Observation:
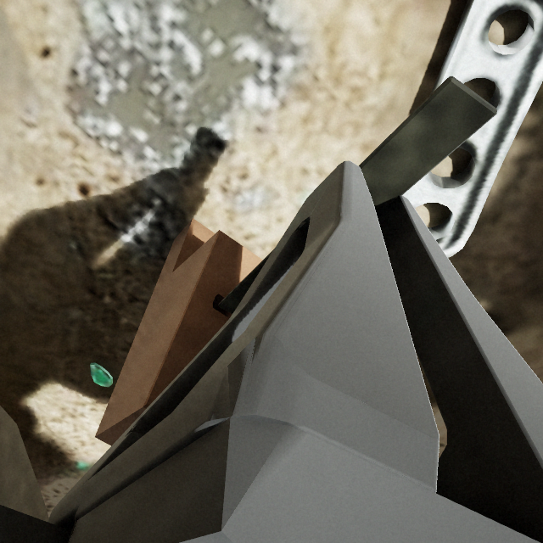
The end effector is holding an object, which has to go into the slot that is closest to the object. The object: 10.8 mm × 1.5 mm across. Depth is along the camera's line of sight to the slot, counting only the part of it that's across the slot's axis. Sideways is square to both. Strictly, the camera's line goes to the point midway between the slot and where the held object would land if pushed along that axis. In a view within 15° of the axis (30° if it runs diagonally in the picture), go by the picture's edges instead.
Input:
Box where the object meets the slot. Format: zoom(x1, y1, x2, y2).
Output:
zoom(160, 250, 280, 370)
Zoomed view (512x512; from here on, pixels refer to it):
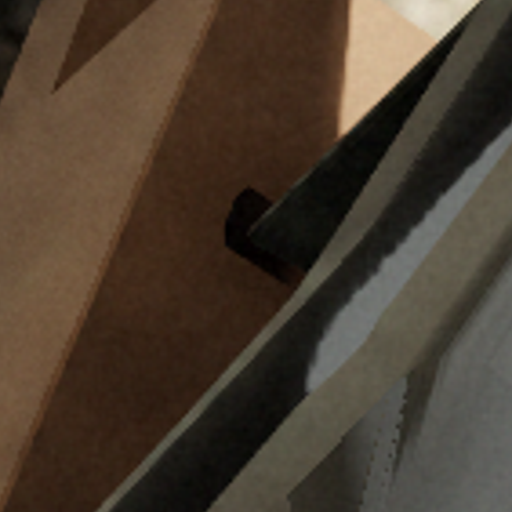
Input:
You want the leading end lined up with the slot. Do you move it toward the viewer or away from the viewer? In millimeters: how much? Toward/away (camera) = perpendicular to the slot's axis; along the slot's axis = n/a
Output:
Away, 5.9 mm
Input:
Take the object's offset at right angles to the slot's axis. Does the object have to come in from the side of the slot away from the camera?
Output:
No
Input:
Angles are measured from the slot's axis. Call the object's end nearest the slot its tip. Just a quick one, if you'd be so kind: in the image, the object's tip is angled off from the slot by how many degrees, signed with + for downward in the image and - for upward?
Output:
+5°
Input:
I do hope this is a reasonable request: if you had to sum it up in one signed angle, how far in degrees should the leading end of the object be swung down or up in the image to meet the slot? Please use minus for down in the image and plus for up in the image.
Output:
+5°
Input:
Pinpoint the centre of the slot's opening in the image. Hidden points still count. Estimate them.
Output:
(319, 268)
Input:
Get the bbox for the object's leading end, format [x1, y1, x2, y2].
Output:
[244, 228, 395, 317]
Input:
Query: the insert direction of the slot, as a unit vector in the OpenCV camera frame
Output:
[-0.58, 0.42, 0.70]
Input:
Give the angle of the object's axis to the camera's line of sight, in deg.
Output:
40°
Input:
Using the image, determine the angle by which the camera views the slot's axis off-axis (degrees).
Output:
41°
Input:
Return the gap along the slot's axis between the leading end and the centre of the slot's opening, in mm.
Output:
6.8 mm
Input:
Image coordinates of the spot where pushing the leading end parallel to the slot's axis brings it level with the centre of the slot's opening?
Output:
(264, 313)
